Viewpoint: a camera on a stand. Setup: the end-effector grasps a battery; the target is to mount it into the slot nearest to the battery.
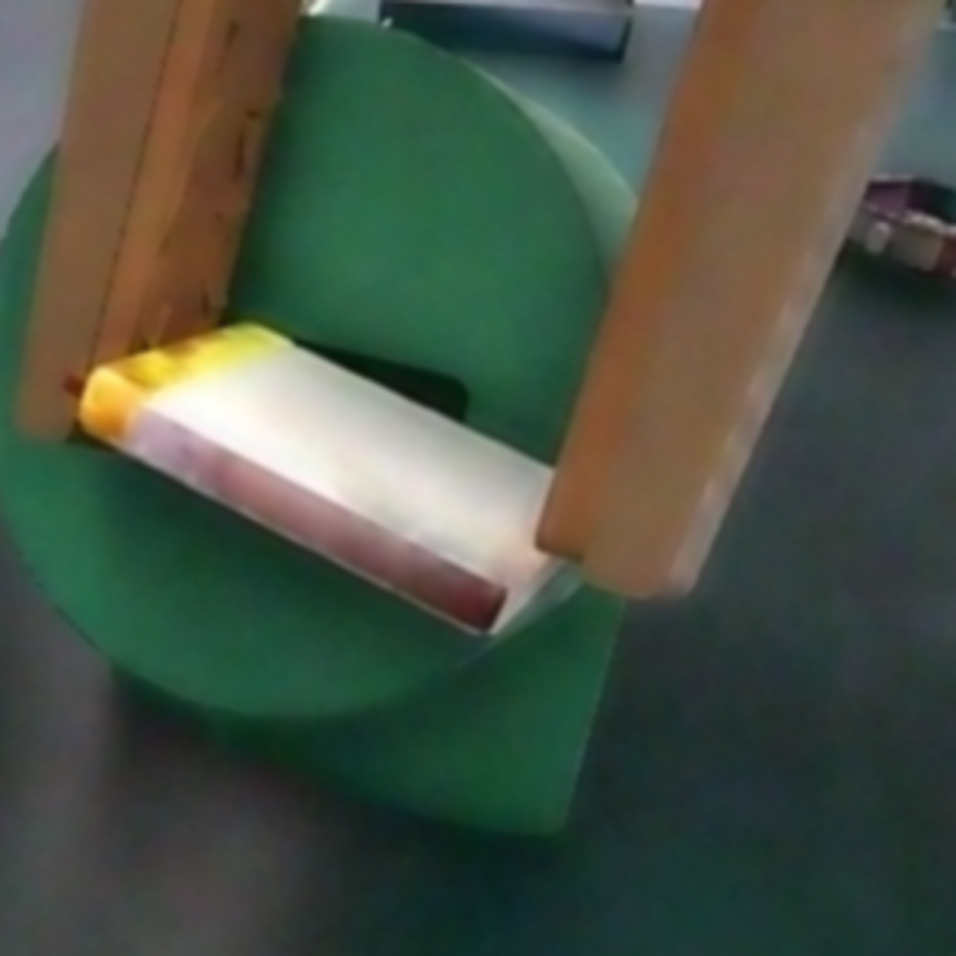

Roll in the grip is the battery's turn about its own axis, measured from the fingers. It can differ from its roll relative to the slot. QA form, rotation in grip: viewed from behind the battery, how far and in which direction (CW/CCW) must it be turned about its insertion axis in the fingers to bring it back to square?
12° CCW

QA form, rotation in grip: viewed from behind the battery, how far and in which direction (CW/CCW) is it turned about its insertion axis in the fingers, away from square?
12° CW

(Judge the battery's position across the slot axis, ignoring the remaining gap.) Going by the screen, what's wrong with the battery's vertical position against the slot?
It's low

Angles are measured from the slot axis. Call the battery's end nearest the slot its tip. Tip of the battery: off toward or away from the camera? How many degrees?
Toward, 3°

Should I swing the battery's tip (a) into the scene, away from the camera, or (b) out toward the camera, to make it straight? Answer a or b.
a

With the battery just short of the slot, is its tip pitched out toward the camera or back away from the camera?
Out toward the camera

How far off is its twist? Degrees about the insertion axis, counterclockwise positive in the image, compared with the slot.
-12

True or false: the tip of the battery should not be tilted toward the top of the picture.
True

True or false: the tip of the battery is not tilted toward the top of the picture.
False

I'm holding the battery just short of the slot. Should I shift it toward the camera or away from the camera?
I should shift it away from the camera.
